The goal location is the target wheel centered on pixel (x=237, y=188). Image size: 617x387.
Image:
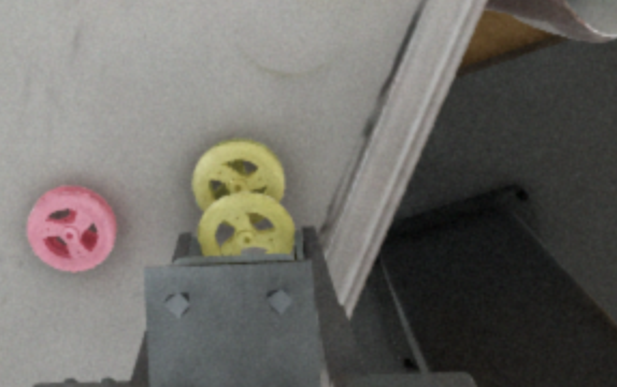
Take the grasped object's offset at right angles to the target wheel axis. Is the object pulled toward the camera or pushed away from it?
pushed
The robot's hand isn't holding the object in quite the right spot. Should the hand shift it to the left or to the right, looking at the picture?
It should shift it to the left.
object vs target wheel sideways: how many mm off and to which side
2 mm, right
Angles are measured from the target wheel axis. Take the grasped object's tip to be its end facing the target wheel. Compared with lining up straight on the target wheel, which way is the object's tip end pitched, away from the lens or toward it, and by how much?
Toward the lens, 5°
